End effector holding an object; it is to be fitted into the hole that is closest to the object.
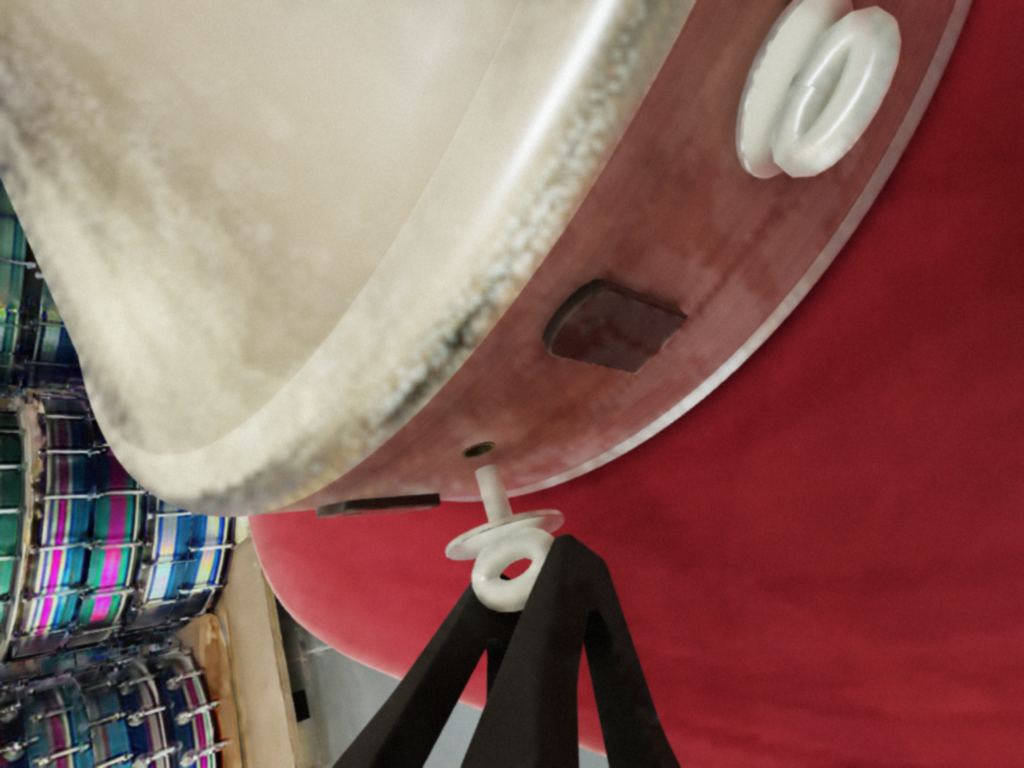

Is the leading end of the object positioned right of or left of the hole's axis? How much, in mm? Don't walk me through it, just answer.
0.4 mm right

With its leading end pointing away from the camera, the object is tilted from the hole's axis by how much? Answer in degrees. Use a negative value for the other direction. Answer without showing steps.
3

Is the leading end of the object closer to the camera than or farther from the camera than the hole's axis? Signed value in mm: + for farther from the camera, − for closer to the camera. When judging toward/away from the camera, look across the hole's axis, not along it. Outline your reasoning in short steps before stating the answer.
Leading end at (486, 469), hole at (478, 451)
Gap along the axis ≈ 2.8 mm
Pushed straight in, it lands at (483, 458)
Its miss has a component of 8.5 px farther from the camera
Scale that way ≈ 1.27 px/mm
Offset = 8.5 / 1.27 = 6.7 mm
So: 6.7

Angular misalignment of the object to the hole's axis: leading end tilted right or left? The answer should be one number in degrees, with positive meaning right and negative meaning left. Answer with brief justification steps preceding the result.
Leading end at (486, 469)
30 mm back along its center line: (524, 600)
If it were straight, that would be at (528, 599)
The difference has a component of 4.3 px left
At about 4.75 px/mm, that's 4.3 / 4.75 = 0.9 mm
Its back end leans asin(0.9 / 30) = 2° that way, so its leading end points right
So: 2

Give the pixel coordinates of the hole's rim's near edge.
(477, 447)

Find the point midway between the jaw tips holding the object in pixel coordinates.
(540, 563)

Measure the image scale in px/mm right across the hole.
4.5

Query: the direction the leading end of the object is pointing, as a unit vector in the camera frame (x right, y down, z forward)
[-0.28, -0.85, 0.44]

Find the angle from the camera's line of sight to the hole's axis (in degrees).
73

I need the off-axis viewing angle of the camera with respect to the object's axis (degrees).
71
